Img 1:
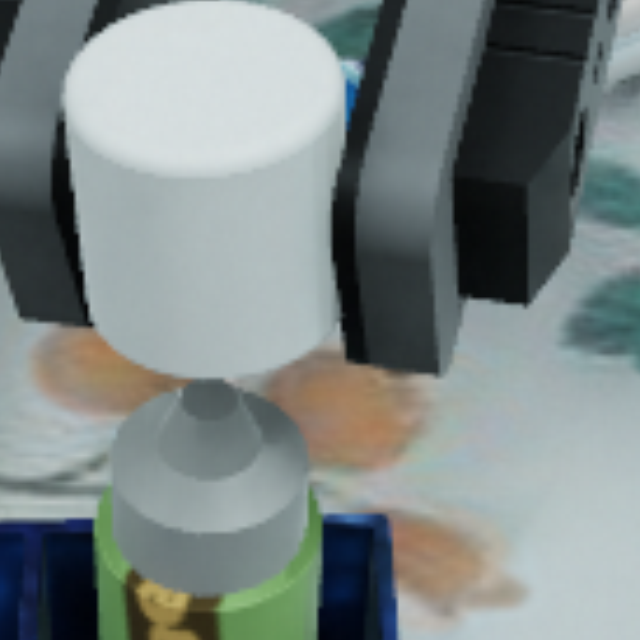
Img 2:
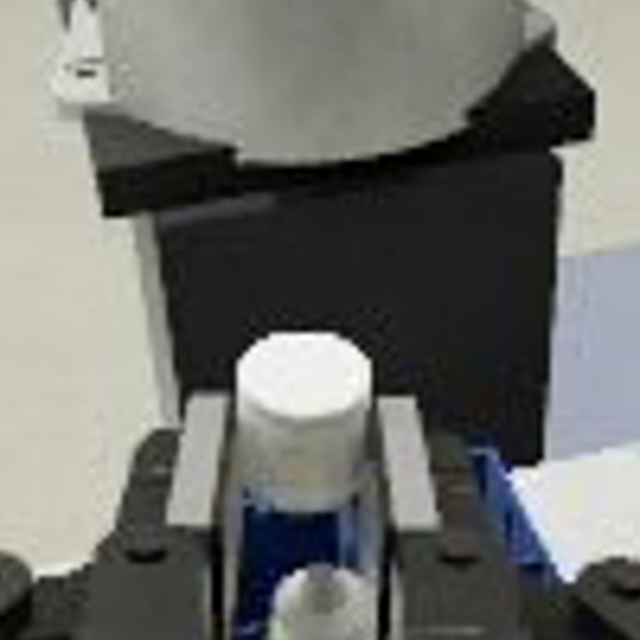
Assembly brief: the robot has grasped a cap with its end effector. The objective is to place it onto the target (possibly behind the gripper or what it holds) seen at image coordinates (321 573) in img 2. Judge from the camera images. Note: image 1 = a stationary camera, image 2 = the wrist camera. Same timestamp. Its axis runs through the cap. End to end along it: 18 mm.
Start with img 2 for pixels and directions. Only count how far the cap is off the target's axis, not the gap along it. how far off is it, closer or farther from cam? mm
farther, 5 mm
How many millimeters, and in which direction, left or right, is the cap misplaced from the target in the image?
2 mm, left
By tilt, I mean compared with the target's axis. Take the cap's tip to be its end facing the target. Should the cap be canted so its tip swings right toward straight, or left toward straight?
Right
